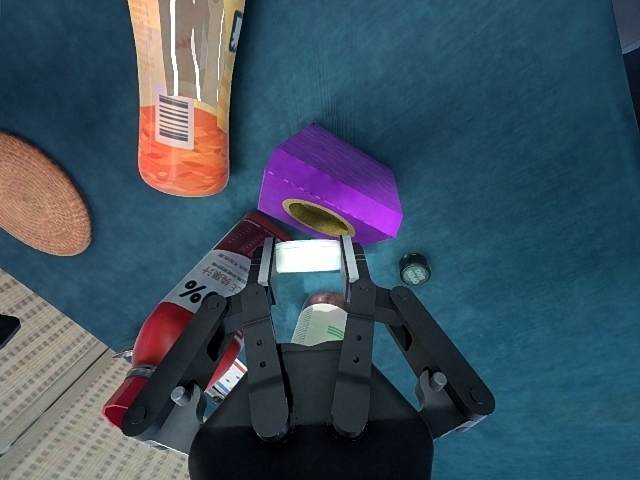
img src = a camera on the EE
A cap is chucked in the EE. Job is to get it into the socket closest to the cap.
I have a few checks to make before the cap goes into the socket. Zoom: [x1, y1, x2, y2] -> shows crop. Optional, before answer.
[260, 180, 390, 310]
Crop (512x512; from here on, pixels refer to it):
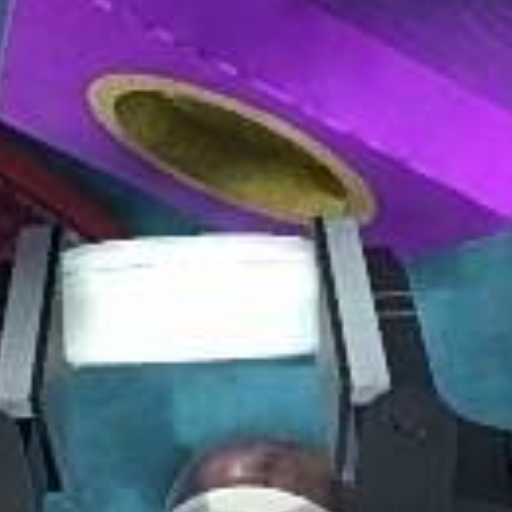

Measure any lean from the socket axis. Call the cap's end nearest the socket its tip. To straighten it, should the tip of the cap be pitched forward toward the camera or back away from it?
The tip should be pitched back away from the camera.

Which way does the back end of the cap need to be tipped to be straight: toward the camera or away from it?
The back end needs to be tipped toward the camera.
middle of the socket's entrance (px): (230, 157)
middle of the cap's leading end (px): (189, 249)
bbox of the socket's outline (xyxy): [114, 90, 349, 216]
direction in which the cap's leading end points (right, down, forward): [-0.05, -0.99, 0.11]
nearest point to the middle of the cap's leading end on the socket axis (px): (189, 249)
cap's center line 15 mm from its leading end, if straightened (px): (151, 335)
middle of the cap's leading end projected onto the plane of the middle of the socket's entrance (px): (229, 157)
